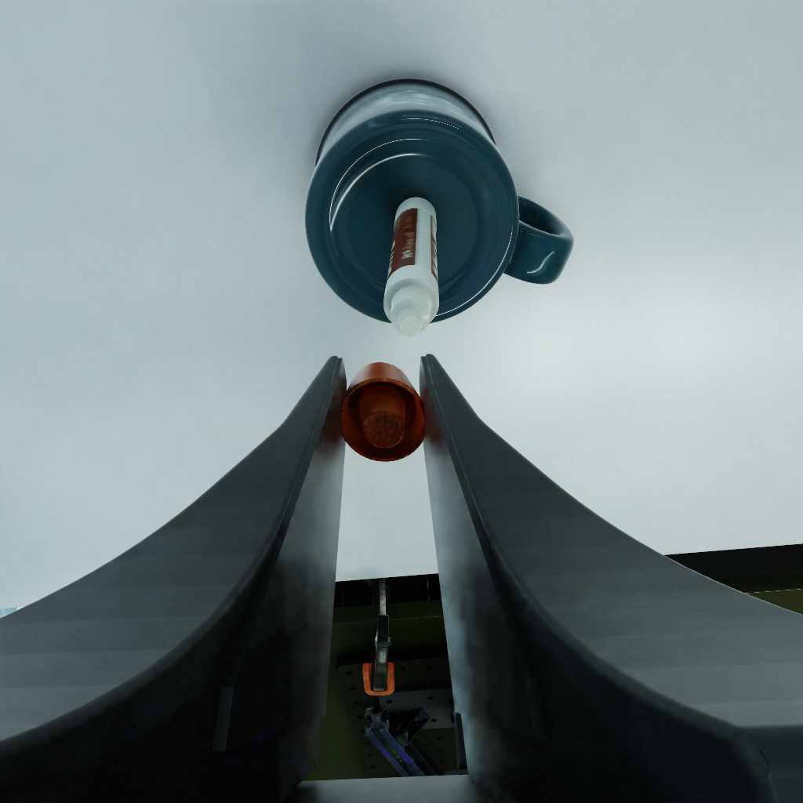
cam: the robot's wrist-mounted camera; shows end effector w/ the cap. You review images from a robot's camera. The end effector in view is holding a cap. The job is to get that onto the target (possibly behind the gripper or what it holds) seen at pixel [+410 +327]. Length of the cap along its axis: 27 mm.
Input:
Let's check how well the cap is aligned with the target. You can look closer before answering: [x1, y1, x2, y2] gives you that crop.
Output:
[230, 300, 510, 580]
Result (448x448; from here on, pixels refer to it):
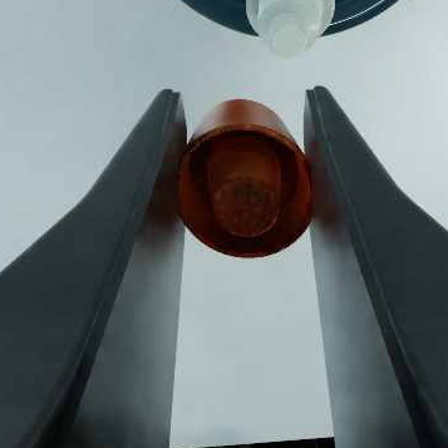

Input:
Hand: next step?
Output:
Tilt the cap's rear end 14° away from the camera, pivoting on its leading end. Move the cap 7.8 mm right. Then push it straight on.
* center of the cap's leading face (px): [242, 145]
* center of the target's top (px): [288, 42]
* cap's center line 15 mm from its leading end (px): [238, 179]
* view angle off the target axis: 26°
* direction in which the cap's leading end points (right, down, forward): [0.01, -0.33, 0.94]
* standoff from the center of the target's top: 31.2 mm
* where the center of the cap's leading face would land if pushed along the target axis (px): [245, 52]
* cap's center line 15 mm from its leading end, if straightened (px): [241, 203]
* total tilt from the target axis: 14°
